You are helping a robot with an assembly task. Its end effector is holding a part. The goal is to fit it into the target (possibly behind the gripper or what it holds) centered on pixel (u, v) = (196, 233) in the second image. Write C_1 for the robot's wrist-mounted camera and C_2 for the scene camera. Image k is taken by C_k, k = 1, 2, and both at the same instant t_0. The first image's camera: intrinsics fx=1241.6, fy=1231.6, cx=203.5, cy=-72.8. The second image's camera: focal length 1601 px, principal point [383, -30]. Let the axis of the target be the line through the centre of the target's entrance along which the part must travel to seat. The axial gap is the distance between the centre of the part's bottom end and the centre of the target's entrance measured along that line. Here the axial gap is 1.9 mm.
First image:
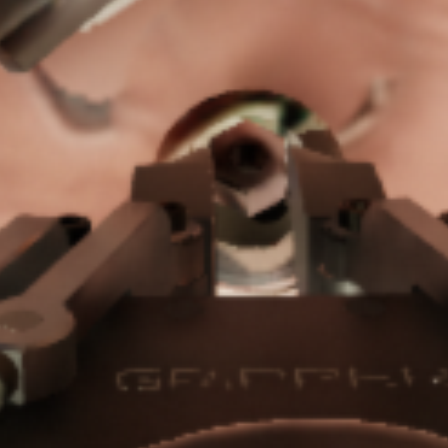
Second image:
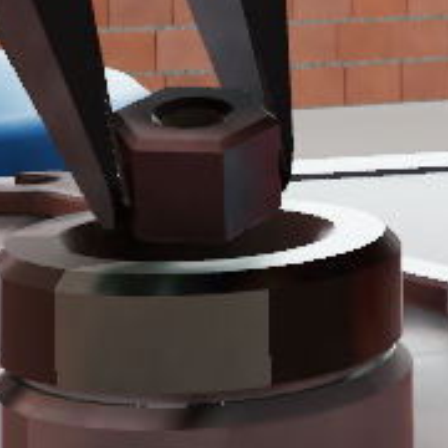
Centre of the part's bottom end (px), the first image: [246, 180]
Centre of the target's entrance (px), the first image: [248, 182]
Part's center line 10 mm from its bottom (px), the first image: [247, 154]
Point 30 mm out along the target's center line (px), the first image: [233, 143]
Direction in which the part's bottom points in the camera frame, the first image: [0.01, 0.63, 0.77]
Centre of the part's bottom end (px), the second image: [196, 212]
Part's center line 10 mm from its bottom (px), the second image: [192, 112]
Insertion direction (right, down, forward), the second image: [0.02, 1.00, 0.03]
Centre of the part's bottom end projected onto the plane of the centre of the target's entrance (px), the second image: [197, 232]
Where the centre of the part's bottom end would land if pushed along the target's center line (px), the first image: [247, 183]

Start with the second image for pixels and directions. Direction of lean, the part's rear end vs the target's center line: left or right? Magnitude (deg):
1° left

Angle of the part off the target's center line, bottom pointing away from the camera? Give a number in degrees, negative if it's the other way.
+16

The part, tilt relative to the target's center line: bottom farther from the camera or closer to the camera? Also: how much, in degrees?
16° farther
